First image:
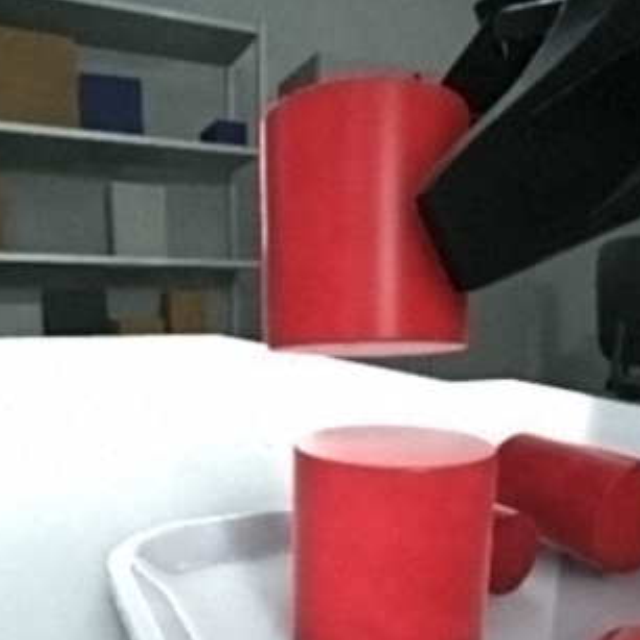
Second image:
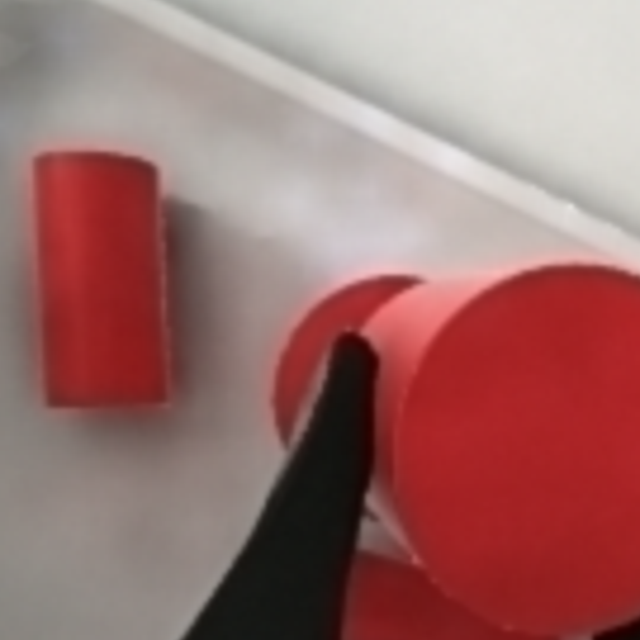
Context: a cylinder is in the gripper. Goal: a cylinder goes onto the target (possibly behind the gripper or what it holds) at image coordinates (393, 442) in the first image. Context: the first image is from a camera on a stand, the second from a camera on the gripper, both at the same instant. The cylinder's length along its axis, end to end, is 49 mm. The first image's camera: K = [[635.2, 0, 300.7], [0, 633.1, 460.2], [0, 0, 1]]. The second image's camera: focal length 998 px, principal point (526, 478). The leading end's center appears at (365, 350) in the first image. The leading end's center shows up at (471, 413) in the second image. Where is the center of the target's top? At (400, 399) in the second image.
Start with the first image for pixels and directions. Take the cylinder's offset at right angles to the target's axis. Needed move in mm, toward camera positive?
8 mm
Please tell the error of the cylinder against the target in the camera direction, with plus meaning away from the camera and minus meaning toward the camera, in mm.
+8 mm
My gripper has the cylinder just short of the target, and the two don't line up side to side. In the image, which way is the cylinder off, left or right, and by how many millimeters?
Left, 7 mm
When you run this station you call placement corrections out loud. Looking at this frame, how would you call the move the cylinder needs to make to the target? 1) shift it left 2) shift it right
2
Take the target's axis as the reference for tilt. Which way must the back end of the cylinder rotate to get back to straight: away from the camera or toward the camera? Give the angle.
Toward the camera, 8°
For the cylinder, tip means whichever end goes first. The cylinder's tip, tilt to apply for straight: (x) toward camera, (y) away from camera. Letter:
y
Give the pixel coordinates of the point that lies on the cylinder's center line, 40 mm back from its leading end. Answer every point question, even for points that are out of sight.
(363, 168)
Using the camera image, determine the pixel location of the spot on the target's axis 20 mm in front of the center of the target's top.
(397, 351)
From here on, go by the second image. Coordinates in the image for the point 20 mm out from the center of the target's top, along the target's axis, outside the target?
(410, 399)
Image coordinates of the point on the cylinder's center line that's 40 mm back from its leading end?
(553, 446)
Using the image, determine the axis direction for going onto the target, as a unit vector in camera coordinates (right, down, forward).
[-0.20, -0.08, 0.98]
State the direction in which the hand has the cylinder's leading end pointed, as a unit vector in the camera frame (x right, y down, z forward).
[-0.31, -0.16, 0.94]
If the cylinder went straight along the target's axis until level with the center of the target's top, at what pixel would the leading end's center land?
(455, 412)
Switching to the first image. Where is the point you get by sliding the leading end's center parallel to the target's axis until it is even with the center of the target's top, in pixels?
(362, 434)
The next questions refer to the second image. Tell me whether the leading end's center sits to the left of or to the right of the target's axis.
Right
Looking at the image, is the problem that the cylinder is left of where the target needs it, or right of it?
It's right of it.
